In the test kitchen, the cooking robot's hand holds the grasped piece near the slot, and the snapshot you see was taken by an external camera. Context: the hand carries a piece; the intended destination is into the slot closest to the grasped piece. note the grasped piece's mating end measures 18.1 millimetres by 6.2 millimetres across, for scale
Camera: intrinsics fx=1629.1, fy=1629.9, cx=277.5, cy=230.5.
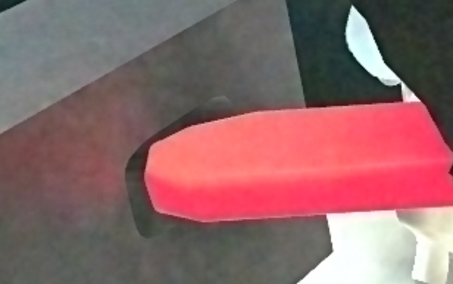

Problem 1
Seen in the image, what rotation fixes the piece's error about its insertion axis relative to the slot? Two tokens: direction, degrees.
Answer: clockwise 5.2

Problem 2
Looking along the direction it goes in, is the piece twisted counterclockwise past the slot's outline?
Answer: Yes.

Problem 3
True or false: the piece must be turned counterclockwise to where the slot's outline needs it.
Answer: False

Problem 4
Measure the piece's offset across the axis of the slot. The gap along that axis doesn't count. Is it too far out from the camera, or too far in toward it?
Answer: Too far in toward the camera, 7.7 mm.

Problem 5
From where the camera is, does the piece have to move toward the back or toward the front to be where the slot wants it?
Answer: back

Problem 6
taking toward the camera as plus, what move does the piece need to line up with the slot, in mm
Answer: -7.7 mm
